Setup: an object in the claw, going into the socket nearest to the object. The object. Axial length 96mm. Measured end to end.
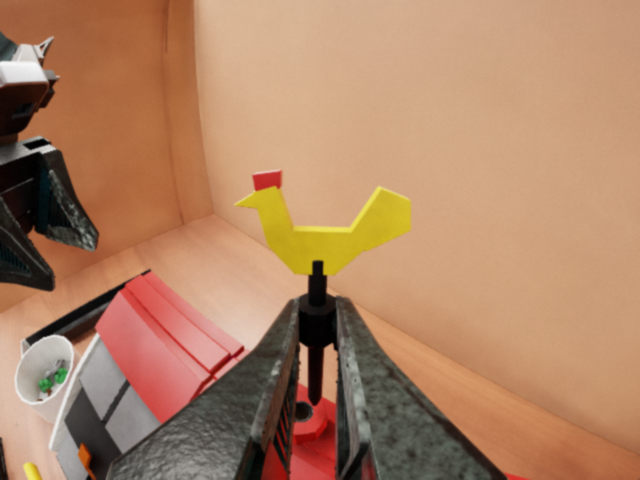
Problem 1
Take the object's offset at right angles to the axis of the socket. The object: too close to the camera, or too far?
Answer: Too far

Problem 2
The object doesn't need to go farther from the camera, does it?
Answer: No, it doesn't.

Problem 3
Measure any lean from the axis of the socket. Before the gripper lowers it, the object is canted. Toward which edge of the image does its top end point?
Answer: Right

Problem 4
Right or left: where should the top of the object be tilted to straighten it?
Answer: left

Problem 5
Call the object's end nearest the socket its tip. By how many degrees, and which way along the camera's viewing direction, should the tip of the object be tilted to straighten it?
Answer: 14° away from the camera

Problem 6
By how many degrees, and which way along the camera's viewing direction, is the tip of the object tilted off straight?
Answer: 14° toward the camera

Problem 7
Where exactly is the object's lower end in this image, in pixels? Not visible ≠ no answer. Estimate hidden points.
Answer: (314, 404)

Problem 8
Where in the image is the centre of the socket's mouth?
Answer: (300, 411)

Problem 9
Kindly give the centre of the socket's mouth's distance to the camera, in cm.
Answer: 13.2 cm

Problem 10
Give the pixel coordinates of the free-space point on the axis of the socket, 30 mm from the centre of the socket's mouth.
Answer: (297, 380)

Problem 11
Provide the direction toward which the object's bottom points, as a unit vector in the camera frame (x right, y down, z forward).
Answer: [-0.03, 0.95, 0.32]

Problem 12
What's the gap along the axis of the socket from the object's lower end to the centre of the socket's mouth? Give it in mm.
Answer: 3.7 mm

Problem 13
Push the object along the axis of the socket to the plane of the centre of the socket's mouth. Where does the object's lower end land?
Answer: (314, 407)

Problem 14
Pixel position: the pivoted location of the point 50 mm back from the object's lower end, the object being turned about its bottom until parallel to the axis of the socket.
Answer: (314, 337)
